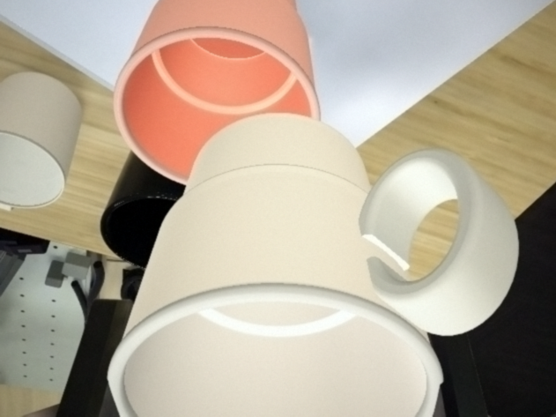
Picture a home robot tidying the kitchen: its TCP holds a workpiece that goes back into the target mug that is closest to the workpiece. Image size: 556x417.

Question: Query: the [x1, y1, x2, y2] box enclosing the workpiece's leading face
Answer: [192, 110, 365, 246]
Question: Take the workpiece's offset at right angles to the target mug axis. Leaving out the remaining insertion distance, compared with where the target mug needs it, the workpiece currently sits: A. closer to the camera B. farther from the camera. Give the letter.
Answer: A
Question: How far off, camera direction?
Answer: 3.5 mm too close to the camera.
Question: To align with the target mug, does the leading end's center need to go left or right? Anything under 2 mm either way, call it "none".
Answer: Left
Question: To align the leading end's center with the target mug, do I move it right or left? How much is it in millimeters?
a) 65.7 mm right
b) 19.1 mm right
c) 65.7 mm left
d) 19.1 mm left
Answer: d
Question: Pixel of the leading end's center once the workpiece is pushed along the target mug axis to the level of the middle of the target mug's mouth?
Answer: (281, 118)
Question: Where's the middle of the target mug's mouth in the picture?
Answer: (217, 121)
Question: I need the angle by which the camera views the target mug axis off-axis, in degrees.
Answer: 40°
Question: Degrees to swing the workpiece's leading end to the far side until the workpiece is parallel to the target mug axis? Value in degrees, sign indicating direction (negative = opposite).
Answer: -7
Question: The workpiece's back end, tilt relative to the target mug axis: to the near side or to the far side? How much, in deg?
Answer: Near side, 7°
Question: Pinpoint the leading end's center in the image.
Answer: (278, 184)
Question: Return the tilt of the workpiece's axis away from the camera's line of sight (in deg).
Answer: 38°
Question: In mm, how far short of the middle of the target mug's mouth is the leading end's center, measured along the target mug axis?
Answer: 27.5 mm
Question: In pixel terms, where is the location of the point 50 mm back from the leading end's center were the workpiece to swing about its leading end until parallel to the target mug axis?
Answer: (272, 350)
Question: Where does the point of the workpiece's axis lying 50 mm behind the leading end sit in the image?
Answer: (276, 333)
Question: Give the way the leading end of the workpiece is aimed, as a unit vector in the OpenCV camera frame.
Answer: [0.01, -0.65, 0.76]
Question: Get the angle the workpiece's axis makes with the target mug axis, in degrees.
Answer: 7°
